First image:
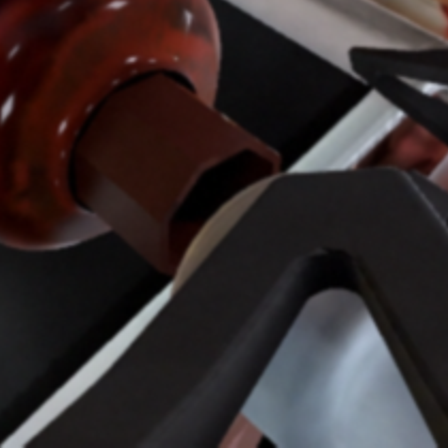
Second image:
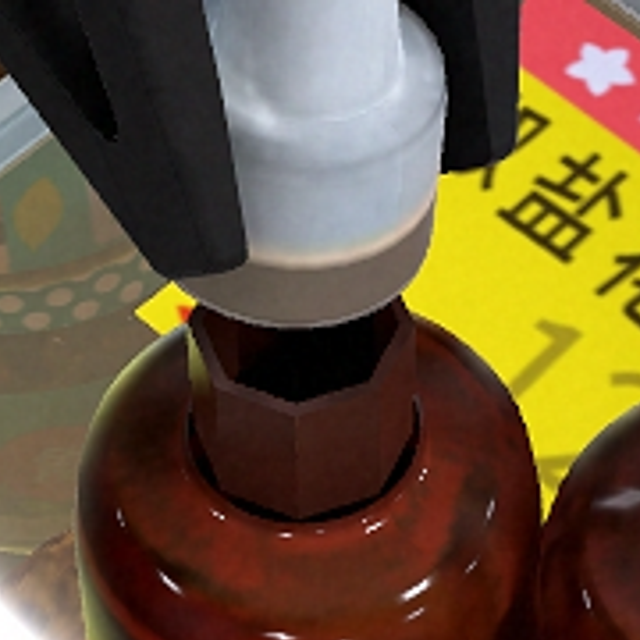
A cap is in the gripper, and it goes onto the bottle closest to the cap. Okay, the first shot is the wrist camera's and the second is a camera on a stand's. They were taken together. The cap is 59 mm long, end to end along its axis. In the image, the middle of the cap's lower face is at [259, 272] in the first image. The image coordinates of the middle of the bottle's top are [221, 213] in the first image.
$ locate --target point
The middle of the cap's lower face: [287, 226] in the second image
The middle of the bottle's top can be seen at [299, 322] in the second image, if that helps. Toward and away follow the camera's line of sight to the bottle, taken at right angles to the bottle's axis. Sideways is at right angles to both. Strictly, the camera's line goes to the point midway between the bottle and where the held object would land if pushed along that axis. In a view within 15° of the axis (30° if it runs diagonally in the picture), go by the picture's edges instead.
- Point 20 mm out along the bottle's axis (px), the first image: [333, 302]
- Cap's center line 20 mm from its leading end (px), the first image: [376, 367]
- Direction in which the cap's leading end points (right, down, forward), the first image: [-0.57, -0.42, 0.71]
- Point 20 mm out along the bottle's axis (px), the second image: [295, 196]
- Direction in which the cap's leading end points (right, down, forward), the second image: [0.01, 0.63, 0.77]
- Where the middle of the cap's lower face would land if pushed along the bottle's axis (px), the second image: [289, 294]
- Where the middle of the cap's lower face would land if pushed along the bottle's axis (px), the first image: [201, 223]

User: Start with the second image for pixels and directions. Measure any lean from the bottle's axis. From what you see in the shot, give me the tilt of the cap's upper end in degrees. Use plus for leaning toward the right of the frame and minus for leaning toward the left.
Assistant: 5°

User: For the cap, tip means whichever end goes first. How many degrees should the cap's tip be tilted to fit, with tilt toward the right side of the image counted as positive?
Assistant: 5°

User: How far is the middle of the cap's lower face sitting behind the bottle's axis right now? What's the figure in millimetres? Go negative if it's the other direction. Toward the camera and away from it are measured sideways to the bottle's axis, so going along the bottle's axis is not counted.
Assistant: 3.4

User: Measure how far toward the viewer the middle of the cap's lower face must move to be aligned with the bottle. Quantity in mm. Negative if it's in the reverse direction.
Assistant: 3.4

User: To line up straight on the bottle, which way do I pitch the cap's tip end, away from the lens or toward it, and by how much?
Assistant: Away from the lens, 7°

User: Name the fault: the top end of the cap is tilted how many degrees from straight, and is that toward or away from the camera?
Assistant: 7 degrees away from the camera

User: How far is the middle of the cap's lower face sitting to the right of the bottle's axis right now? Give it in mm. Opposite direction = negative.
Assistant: -0.9

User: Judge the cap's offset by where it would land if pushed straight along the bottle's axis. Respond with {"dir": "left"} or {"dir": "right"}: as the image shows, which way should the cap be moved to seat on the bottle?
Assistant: {"dir": "right"}
